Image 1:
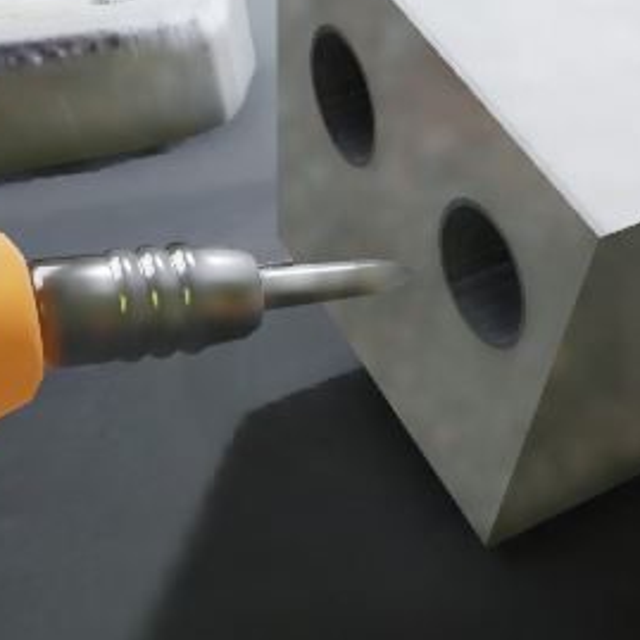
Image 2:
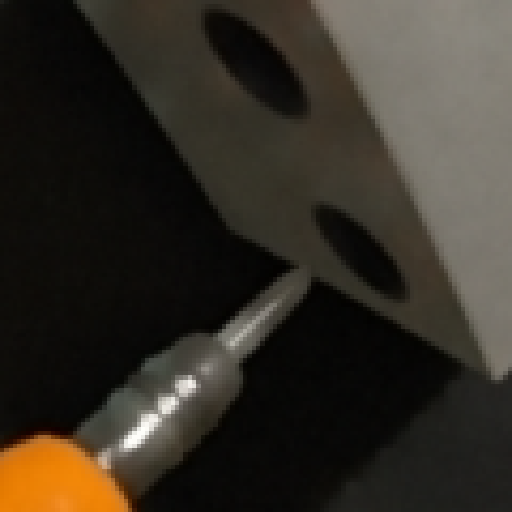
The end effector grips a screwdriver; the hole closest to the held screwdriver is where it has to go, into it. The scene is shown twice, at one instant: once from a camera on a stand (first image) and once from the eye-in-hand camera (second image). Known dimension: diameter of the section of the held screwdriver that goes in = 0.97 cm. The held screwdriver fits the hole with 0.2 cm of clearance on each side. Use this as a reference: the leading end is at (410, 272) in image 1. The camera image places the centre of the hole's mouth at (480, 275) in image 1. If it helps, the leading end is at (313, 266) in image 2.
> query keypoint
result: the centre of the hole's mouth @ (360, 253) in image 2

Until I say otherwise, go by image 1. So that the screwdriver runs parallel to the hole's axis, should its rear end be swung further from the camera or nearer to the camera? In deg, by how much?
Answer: 3° further

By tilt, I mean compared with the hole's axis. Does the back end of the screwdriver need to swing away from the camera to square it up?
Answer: Yes

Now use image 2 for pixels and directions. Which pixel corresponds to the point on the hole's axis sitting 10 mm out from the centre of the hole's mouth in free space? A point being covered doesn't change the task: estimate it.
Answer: (300, 312)

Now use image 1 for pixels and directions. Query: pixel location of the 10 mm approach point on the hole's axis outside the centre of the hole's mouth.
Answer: (389, 309)

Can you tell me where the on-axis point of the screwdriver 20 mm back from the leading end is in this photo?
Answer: (207, 296)

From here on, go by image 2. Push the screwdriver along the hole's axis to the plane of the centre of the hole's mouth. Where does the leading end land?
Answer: (348, 232)

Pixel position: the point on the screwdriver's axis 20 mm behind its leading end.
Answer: (193, 383)

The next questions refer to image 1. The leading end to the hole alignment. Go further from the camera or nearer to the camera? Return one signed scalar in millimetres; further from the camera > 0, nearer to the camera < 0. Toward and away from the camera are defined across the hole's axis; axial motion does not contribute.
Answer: -2.1

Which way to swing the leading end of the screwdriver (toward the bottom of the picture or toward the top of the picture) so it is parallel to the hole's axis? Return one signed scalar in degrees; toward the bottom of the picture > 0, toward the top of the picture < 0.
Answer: -12

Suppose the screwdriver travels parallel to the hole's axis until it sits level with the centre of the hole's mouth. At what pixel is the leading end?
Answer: (461, 253)

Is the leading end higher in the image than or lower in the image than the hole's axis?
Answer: higher
